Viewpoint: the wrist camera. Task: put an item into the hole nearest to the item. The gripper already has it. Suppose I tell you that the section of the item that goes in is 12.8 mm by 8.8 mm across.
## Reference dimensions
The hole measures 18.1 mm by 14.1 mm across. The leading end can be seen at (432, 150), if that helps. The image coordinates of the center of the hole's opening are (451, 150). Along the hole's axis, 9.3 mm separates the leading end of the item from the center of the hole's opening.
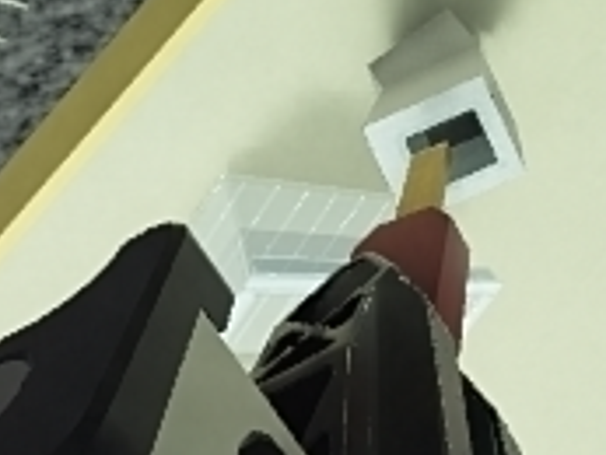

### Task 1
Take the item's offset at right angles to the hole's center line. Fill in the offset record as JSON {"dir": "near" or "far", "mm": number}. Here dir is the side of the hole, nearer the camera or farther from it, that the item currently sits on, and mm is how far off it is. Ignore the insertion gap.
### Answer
{"dir": "near", "mm": 2}

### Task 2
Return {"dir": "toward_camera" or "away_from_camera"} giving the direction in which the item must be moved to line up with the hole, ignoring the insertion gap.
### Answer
{"dir": "away_from_camera"}

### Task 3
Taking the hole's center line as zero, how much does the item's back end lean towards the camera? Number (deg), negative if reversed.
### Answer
-14.9

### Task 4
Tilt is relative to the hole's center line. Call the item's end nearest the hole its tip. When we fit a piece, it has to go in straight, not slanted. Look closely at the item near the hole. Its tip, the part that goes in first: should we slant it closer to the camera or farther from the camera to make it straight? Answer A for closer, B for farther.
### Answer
B
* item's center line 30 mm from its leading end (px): (413, 238)
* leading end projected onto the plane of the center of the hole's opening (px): (434, 138)
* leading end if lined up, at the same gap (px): (450, 163)
